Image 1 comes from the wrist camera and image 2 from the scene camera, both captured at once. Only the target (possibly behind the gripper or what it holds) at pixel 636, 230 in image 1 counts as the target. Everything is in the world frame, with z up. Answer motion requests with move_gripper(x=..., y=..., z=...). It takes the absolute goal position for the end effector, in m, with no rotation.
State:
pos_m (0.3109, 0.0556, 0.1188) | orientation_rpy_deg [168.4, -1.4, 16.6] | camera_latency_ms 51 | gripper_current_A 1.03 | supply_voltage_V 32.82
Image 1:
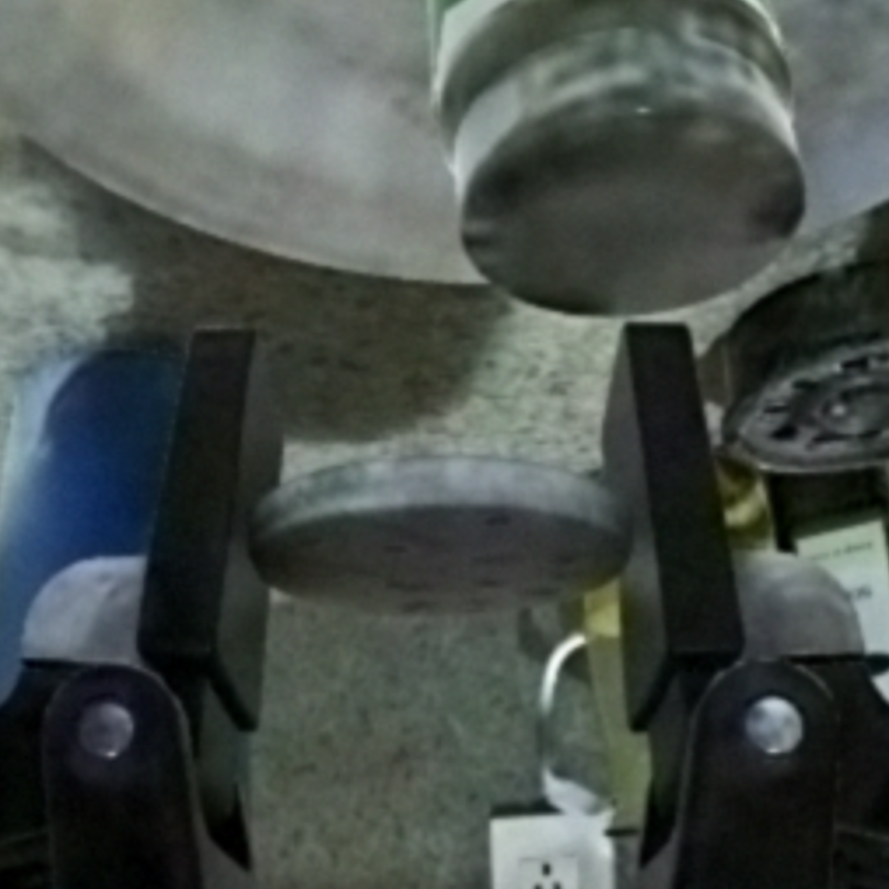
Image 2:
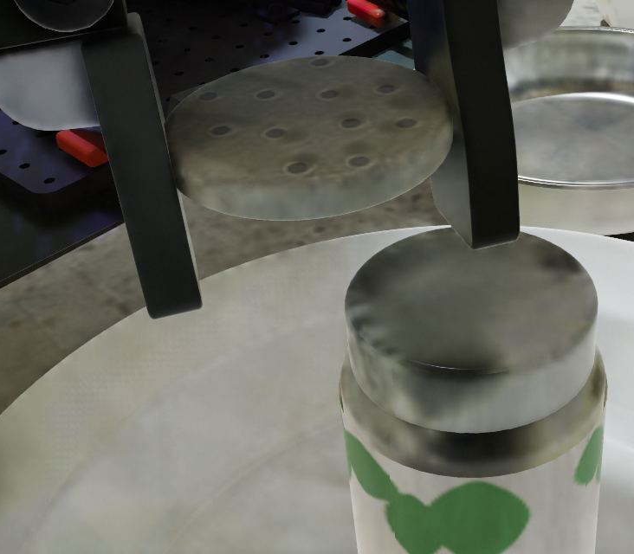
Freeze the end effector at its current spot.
move_gripper(x=0.3109, y=0.0556, z=0.1188)
